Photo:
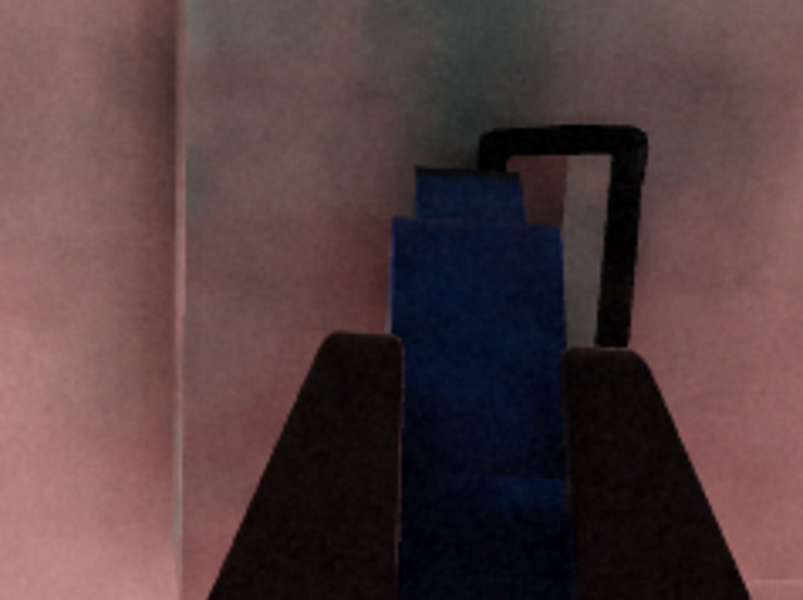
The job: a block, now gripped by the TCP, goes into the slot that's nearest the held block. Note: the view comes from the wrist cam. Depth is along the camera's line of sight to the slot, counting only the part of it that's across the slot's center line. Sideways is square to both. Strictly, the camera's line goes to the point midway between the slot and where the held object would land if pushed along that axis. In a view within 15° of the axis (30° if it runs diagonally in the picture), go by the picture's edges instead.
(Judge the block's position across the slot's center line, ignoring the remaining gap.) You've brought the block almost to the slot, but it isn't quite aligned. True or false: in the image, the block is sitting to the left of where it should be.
True
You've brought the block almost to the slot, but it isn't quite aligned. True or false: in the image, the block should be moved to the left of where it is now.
False
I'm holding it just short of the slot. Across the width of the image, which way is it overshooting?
To the left.
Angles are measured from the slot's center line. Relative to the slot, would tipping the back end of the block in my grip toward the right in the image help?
Yes
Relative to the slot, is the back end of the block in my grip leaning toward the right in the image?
No
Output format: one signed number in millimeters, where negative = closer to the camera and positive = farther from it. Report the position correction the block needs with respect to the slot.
6.5
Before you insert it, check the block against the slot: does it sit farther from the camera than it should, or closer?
Closer
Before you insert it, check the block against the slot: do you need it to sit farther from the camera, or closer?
Farther
